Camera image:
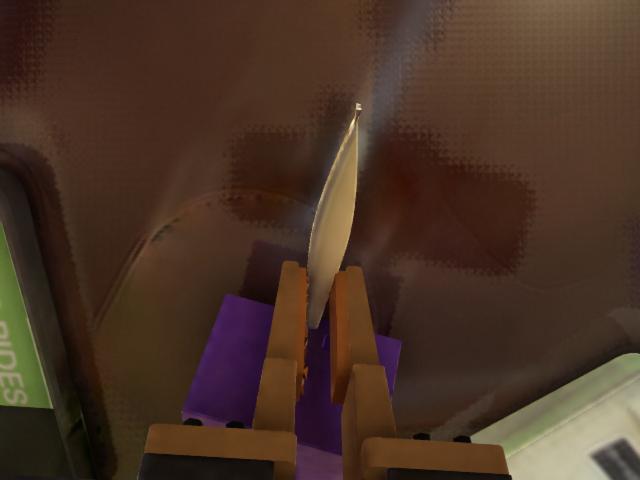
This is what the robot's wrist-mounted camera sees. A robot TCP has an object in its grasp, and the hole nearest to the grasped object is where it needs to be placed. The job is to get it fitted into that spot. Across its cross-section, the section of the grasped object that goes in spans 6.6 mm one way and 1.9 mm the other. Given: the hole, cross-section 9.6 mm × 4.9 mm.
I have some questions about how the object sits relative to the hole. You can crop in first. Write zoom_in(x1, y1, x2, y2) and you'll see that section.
zoom_in(240, 280, 380, 420)
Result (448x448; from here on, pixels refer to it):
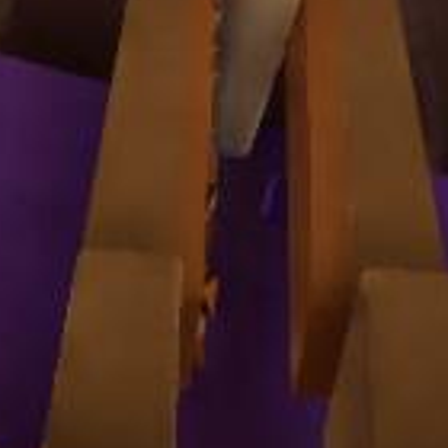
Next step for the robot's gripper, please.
Swing the object's back end 18.1° towards the camera, pivoting on its leading end. Twist it 9.3° clockwise, as seen from its back end. Shift the object 9.6 mm right and 1.5 mm towards the camera. Then guide it straight in.
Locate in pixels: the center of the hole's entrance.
(317, 210)
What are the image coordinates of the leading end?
(223, 148)
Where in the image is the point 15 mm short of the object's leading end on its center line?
(251, 22)
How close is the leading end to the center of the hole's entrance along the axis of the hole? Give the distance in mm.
3.1 mm
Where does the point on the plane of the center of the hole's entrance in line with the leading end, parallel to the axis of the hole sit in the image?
(219, 165)
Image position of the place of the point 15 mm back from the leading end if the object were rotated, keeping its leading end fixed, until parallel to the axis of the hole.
(243, 64)
